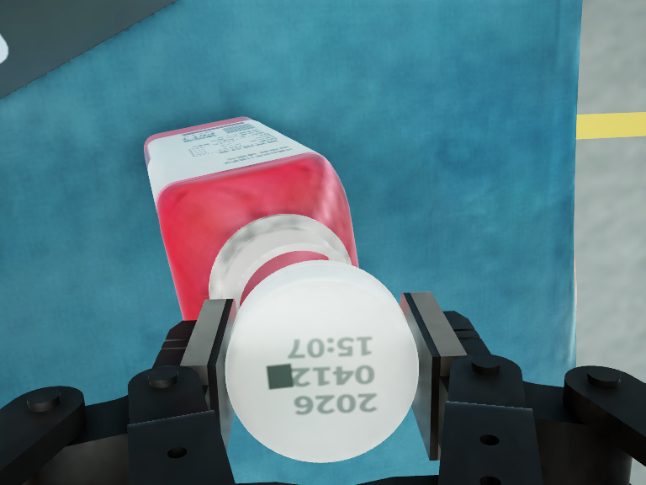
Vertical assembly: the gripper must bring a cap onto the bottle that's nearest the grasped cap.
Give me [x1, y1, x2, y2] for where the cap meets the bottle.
[100, 135, 450, 485]
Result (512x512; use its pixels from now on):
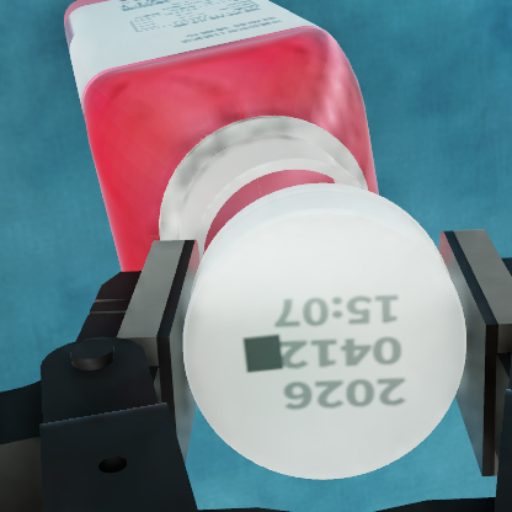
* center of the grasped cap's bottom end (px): (321, 310)
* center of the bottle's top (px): (289, 253)
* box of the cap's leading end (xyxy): [190, 182, 451, 432]
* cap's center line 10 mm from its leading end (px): (324, 333)
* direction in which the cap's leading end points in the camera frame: [-0.03, -0.17, 0.98]
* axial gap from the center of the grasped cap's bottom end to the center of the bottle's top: 18.9 mm
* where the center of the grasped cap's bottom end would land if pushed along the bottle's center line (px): (291, 265)
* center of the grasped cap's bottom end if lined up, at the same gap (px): (319, 296)
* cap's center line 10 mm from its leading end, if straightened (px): (340, 338)
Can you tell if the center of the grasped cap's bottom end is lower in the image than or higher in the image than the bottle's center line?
lower
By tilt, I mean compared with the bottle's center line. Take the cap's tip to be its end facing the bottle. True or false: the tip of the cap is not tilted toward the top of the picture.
True
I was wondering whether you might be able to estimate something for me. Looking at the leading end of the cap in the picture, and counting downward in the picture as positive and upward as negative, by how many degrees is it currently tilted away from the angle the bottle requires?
+6.0°
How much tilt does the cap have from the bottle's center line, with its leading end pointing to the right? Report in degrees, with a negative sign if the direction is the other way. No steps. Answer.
14.0
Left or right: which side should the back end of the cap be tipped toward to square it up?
Right
